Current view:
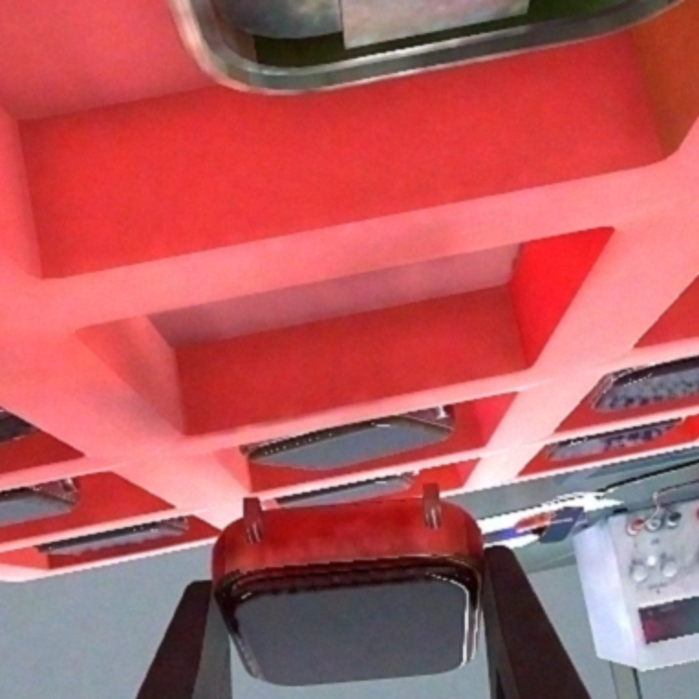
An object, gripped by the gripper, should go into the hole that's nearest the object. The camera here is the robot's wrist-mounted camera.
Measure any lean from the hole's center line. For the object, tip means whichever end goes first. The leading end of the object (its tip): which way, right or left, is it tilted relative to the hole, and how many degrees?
Right, 6.5°
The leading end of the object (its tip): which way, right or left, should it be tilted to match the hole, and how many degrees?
Left, 6.5°
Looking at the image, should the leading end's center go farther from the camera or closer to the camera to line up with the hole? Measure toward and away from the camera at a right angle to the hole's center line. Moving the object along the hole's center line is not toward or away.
Closer
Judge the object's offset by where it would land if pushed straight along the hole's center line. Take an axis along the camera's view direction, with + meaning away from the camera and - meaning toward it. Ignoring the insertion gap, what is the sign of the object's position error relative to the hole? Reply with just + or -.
+
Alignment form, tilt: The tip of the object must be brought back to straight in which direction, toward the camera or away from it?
The tip must be brought back 22.7° toward the camera.
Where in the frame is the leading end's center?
[351, 556]
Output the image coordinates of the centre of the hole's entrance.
[354, 356]
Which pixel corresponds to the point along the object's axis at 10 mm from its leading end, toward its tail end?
[355, 620]
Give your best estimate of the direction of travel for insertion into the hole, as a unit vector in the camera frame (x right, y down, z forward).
[-0.20, -0.98, 0.08]
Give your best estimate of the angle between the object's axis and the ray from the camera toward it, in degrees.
64.2°
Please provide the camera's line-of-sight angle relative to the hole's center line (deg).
76.8°
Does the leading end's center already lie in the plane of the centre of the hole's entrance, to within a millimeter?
No
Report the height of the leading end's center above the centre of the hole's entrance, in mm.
23.7 mm
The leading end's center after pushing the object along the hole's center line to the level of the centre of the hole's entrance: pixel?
[319, 398]
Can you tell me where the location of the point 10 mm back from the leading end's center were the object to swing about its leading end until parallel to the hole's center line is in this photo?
[365, 624]
